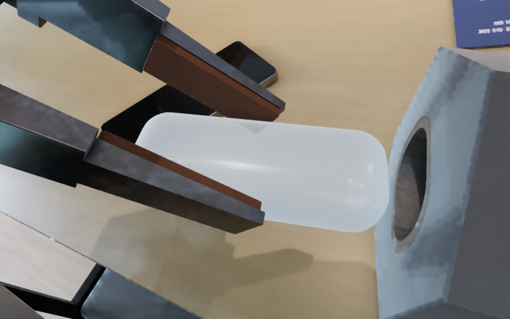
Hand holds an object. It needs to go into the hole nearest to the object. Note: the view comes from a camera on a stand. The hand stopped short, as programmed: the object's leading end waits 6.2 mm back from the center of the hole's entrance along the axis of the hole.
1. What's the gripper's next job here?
Tilt the object's tail end 6 degrees up in the image and 4 degrees away from the camera, pivoting on its leading end. Shift the object 1.9 mm up in the image and 2.6 mm towards the camera. Then push it straight in.
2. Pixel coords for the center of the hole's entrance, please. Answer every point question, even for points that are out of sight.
[409, 183]
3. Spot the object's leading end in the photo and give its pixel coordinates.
[385, 184]
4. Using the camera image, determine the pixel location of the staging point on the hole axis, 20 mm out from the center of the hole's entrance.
[344, 169]
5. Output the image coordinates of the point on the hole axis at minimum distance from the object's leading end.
[388, 178]
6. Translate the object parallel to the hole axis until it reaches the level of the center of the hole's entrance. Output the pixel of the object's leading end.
[405, 188]
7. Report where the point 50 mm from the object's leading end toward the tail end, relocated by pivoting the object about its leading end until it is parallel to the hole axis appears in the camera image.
[242, 152]
